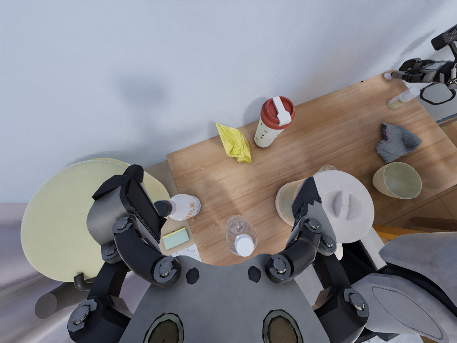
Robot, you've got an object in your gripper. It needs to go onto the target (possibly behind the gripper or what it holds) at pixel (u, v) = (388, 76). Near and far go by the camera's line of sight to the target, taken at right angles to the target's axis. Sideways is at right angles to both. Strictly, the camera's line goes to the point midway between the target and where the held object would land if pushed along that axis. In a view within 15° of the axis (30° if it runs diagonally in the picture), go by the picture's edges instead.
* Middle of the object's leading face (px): x=395, y=74
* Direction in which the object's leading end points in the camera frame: [-0.24, 0.04, 0.97]
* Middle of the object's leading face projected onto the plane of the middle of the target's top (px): x=389, y=78
